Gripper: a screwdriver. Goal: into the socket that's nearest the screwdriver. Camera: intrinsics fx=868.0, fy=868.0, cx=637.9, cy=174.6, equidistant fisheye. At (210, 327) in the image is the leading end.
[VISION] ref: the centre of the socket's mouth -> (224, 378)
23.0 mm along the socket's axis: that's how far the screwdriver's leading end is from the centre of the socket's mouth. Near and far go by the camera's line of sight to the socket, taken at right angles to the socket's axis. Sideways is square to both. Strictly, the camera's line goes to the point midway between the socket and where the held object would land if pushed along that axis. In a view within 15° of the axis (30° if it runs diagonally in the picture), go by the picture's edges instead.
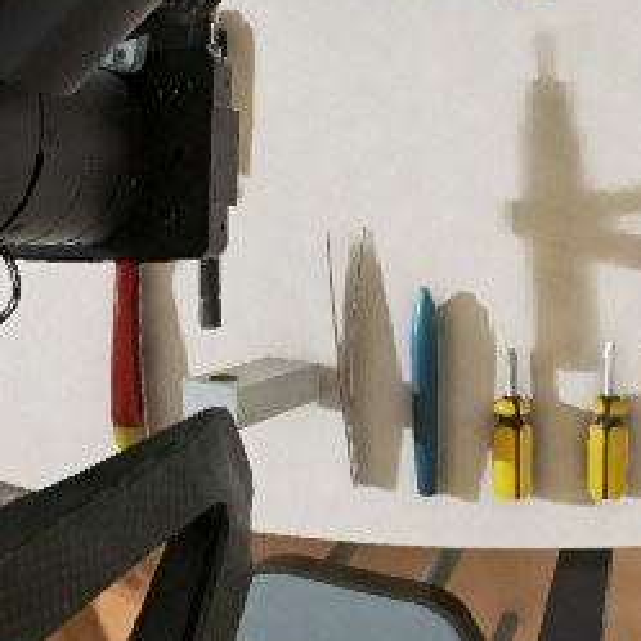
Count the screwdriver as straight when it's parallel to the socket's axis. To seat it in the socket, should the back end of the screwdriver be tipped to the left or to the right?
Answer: right

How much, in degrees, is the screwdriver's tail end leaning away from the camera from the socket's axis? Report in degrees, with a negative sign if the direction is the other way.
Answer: 2

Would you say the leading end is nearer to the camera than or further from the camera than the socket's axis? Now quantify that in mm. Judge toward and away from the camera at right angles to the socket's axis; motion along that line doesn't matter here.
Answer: Hard to tell from this view: somewhere between 14 mm nearer and 8 mm further. A closer look or another angle would help.

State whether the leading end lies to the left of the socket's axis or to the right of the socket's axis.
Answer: Left
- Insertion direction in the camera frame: [-0.03, 1.00, -0.03]
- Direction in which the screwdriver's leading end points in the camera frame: [0.01, 1.00, -0.05]
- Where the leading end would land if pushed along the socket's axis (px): (211, 381)
